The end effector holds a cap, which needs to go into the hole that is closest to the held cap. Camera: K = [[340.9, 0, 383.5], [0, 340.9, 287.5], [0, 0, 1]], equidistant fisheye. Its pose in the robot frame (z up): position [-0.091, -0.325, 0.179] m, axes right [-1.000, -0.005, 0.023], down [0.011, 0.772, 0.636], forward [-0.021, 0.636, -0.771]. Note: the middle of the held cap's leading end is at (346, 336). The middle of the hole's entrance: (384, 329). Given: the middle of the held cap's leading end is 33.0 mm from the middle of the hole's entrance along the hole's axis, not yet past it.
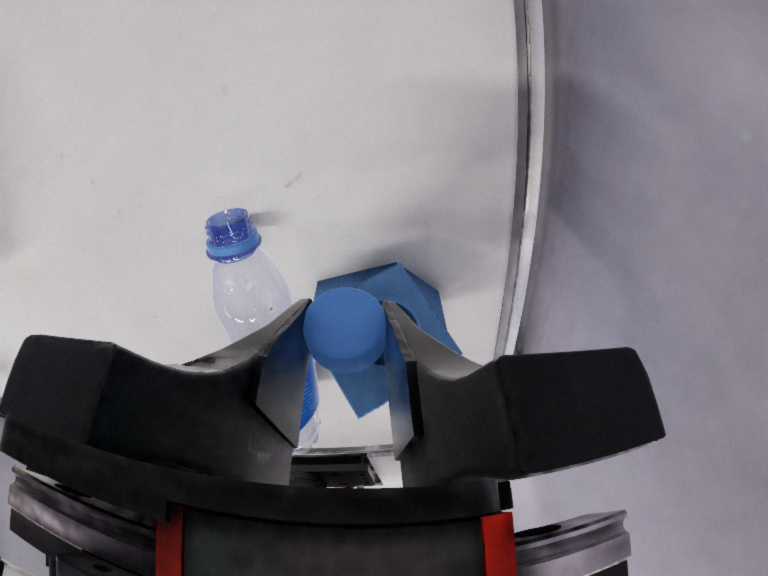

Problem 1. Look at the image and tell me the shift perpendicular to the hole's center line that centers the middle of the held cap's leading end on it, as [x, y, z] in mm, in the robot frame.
[-16.1, -5.3, -9.7]

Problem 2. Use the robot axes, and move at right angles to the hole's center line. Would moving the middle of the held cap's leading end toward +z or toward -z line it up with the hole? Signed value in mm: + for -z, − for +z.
9.7

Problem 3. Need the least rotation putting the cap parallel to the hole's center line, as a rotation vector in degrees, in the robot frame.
[-13, 0, 0]

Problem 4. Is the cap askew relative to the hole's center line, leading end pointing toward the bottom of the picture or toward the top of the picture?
down

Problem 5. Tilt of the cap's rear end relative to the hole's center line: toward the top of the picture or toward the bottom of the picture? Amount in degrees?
13° up

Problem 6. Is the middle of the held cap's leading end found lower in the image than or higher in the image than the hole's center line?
lower

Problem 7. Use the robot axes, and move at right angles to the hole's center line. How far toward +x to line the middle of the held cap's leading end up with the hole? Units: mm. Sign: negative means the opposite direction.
-16.1
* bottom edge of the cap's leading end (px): (344, 373)
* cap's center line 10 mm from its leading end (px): (344, 324)
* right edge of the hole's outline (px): (420, 329)
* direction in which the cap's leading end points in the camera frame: [0.00, 0.57, 0.82]
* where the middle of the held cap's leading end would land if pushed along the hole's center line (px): (352, 351)
